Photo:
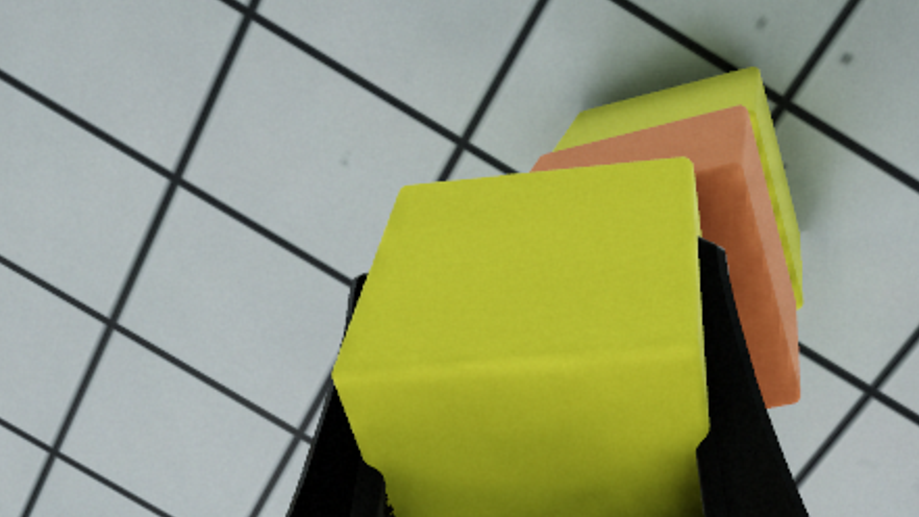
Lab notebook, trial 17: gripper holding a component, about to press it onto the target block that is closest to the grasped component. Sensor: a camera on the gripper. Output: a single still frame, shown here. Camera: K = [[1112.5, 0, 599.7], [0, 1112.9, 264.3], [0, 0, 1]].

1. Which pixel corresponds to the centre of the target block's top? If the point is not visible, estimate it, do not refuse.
(647, 315)

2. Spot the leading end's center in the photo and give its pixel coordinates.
(567, 287)

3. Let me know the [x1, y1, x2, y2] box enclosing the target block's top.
[487, 162, 803, 450]

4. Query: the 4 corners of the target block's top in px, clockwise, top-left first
(487, 223), (740, 162), (803, 406), (564, 450)

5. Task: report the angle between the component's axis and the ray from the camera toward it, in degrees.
37.4°

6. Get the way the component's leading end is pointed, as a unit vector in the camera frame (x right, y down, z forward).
[0.05, -0.59, 0.81]

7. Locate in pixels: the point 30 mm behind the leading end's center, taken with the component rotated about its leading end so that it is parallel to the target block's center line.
(515, 402)

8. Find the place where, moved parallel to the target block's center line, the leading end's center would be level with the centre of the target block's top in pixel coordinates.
(576, 268)

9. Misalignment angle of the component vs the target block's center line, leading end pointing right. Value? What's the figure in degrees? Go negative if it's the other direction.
-9.4

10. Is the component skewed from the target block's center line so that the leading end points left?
Yes

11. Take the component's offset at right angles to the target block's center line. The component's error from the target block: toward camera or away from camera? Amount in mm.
Toward camera, 3.0 mm.

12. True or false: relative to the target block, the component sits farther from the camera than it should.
False

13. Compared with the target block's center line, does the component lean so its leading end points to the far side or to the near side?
Near side

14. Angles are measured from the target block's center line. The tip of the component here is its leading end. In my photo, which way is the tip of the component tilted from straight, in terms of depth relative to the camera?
Toward the camera

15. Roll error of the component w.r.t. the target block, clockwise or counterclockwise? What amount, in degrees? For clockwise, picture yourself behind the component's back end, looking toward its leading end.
Clockwise, 9.5°

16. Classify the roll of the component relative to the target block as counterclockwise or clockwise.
Clockwise
